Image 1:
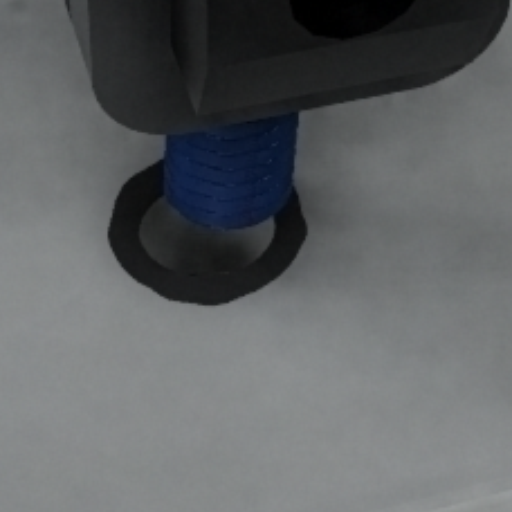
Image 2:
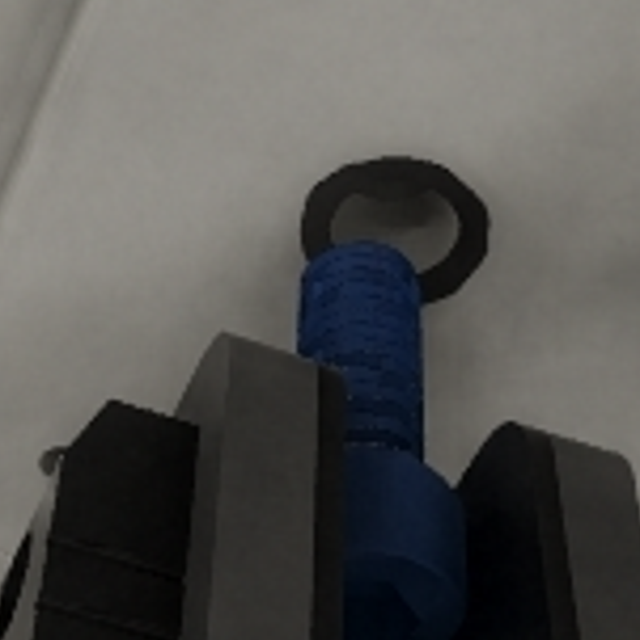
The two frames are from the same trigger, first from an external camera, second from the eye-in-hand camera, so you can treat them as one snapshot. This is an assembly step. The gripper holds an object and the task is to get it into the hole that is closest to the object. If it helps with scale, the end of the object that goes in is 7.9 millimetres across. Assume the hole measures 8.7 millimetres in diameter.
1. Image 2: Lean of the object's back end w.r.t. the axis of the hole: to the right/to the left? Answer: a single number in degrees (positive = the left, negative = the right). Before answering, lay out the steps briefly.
Leading end at (359, 286)
20 mm back along its center line: (357, 517)
If it were straight, that would be at (364, 498)
The difference has a component of 7.5 px to the left
At about 17.33 px/mm, that's 7.5 / 17.33 = 0.4 mm
Its back end leans asin(0.4 / 20) = 1° that way, so its leading end points to the right
Answer: +1
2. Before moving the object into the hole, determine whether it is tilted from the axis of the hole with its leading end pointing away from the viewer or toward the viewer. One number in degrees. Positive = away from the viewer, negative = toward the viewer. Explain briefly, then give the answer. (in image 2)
If it were straight, the object would be seen about 38° from end-on
It's seen about 42° from end-on
Its back end leans 42 - 38 = 4° away from the viewer, so its leading end points toward the viewer
Answer: -4
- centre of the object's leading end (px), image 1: (227, 184)
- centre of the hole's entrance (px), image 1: (206, 223)
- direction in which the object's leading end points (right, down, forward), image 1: [-0.08, 0.74, 0.67]
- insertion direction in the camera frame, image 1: [0.00, 0.72, 0.69]
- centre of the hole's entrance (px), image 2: (395, 234)
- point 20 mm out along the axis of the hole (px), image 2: (403, 431)
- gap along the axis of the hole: 5.8 mm
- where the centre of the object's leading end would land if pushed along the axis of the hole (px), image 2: (358, 234)
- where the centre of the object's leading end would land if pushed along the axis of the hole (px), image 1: (230, 245)
